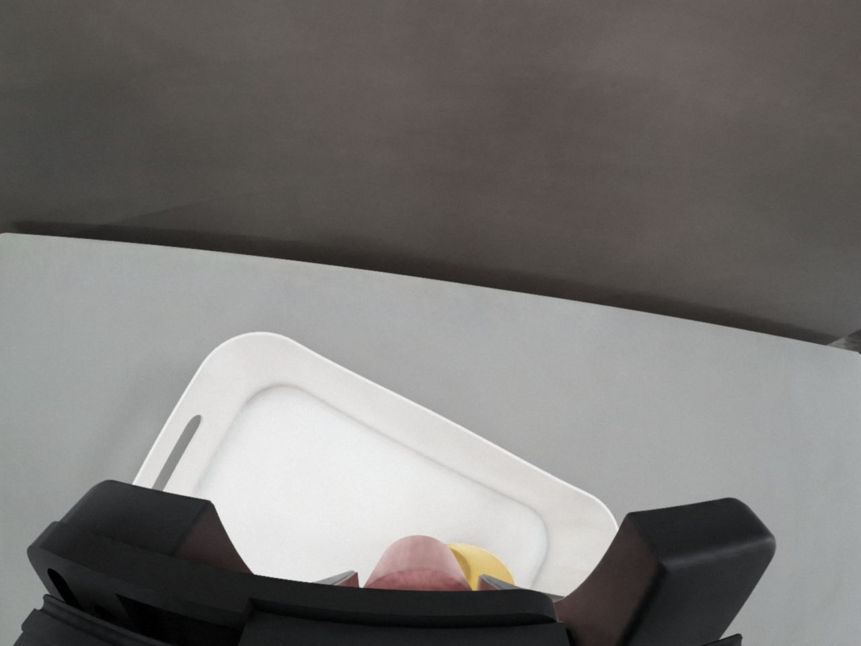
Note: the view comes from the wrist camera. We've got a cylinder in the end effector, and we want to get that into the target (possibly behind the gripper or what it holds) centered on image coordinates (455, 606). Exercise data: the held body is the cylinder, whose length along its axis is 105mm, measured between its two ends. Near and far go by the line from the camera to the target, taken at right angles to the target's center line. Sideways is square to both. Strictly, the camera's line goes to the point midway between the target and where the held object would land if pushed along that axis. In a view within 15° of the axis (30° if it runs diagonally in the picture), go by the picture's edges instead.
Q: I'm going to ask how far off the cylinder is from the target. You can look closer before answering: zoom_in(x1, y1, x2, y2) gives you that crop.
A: zoom_in(270, 296, 620, 646)
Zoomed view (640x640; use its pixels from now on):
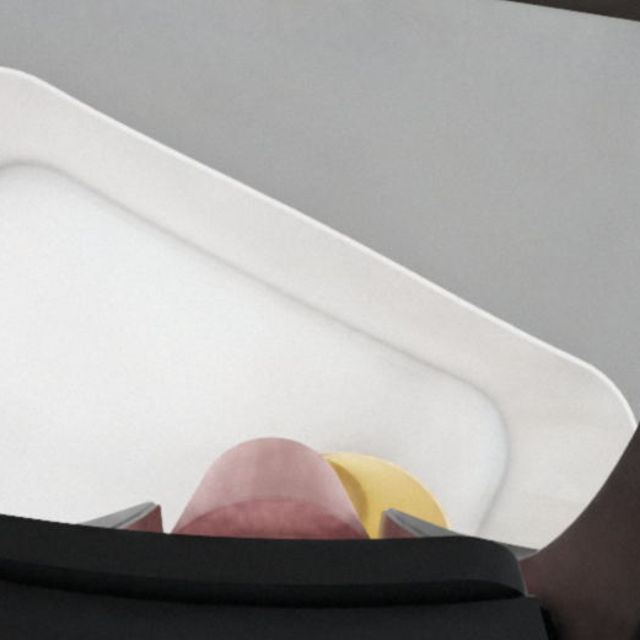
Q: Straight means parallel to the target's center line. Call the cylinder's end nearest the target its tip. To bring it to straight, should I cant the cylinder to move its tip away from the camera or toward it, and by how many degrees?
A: Tip toward the camera, 5°
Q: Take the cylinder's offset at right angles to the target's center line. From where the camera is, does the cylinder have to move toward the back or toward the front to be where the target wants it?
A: back
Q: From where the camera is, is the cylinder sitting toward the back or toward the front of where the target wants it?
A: front
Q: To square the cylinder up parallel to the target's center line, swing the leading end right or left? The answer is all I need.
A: Left
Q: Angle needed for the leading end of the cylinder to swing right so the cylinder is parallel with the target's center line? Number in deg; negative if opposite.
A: -6
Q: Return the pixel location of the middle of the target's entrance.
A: (339, 567)
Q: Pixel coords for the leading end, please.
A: (271, 507)
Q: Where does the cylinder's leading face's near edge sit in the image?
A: (231, 447)
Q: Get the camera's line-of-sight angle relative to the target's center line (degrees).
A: 20
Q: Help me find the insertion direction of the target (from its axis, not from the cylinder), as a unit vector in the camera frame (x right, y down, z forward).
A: [-0.15, 0.35, 0.92]
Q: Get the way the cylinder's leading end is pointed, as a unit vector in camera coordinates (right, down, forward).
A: [-0.02, 0.37, 0.93]
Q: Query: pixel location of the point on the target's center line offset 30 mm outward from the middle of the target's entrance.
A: (361, 595)
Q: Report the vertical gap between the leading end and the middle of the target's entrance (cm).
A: 0.66
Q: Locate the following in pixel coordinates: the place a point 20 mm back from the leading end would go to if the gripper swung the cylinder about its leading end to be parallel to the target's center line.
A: (280, 521)
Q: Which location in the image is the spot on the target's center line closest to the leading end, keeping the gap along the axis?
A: (344, 573)
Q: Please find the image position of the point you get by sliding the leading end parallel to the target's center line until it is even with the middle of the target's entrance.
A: (268, 502)
